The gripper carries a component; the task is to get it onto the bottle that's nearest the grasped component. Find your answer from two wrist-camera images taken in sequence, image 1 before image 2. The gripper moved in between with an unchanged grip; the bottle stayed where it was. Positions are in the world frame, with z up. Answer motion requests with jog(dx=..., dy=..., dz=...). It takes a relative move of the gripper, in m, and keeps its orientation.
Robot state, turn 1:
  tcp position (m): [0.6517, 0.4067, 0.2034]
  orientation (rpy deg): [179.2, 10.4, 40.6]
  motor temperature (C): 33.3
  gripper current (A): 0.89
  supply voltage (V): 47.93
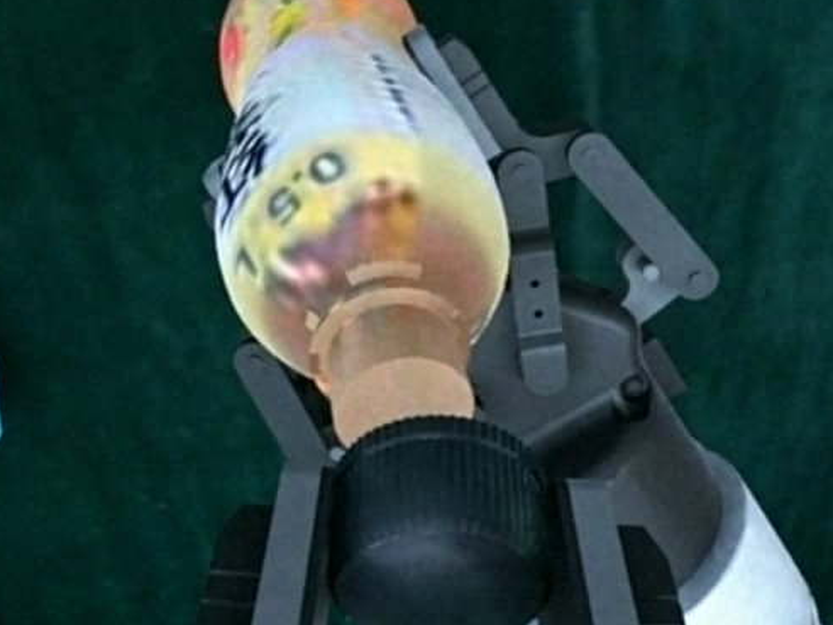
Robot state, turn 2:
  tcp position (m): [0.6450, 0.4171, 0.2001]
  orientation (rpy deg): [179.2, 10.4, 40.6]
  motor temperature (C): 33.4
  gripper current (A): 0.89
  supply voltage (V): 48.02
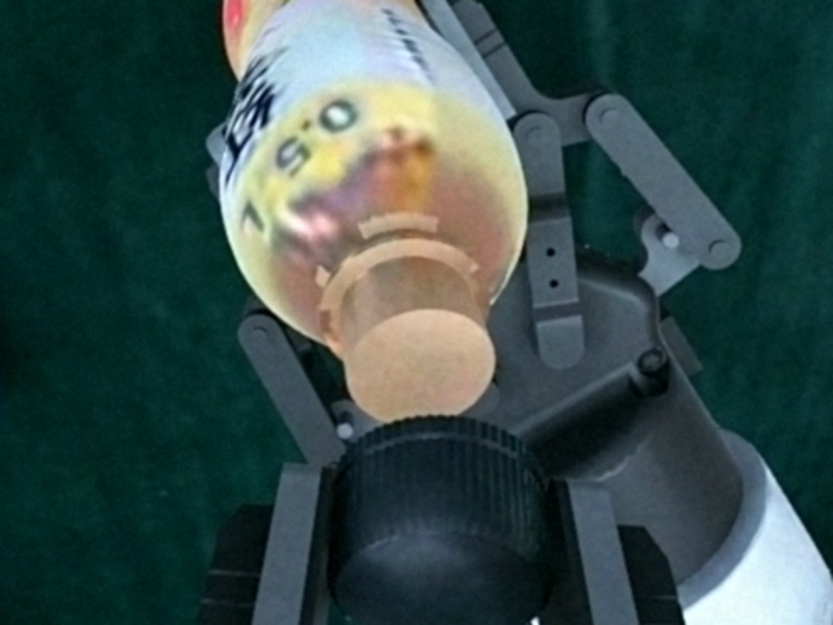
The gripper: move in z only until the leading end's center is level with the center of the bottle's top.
jog(dx=0.0000, dy=0.0000, dz=-0.0243)
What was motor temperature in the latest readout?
33.4 C
